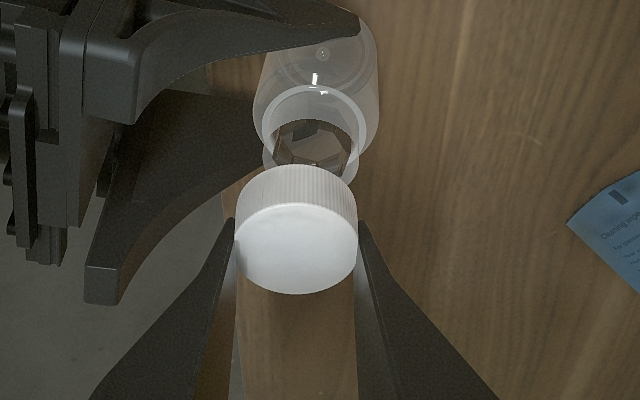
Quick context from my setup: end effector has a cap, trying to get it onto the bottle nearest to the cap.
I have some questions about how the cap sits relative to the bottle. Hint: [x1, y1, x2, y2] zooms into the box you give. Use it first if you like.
[180, 90, 400, 310]
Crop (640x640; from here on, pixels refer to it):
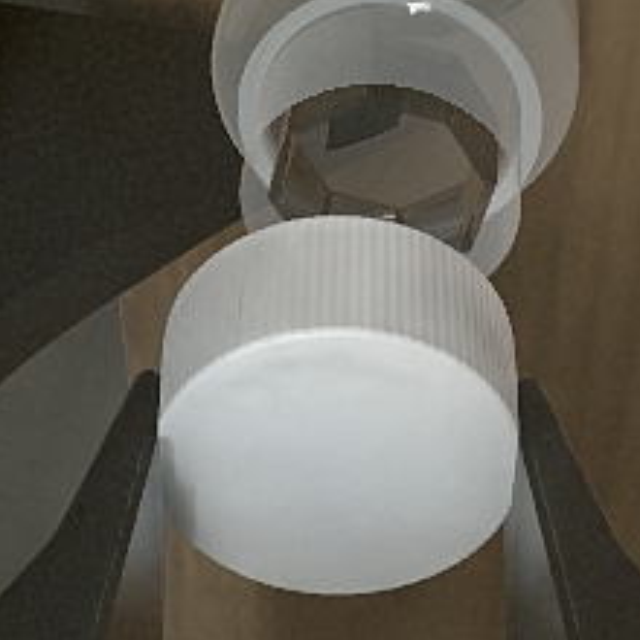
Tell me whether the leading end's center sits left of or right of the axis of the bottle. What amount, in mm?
Left, 2.7 mm
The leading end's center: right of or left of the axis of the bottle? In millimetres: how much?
Left, 2.7 mm
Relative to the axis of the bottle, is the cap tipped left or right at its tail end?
Right
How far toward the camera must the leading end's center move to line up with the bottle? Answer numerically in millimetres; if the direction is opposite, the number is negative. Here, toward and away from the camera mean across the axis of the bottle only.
+5.5
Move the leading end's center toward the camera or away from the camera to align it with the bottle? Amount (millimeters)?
Toward, 5.5 mm
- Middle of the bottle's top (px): (382, 191)
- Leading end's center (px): (339, 354)
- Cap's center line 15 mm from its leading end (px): (338, 452)
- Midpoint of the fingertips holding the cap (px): (348, 422)
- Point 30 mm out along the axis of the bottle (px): (364, 363)
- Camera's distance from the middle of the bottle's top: 20.7 cm
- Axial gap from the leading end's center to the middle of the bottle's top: 22.6 mm
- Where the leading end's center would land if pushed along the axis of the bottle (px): (354, 227)
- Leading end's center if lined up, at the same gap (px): (369, 317)
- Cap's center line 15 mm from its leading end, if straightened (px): (327, 451)
